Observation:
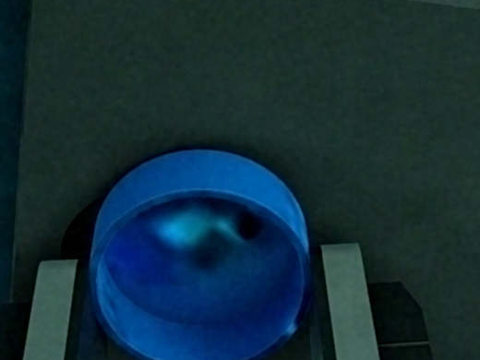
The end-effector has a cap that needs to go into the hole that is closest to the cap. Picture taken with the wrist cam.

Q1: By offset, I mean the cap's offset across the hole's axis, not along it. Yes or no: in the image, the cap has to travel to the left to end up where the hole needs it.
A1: Yes
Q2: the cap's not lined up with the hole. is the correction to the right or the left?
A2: to the left
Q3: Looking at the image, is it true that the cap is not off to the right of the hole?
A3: No
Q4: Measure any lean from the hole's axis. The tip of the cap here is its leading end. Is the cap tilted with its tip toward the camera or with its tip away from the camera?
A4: It's tilted 12° with its tip away from the camera.
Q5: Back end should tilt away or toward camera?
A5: away
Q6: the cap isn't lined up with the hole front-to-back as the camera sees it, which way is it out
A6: forward, toward the camera
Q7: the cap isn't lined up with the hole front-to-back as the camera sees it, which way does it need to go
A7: back, away from the camera
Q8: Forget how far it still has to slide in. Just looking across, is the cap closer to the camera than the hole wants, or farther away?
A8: closer
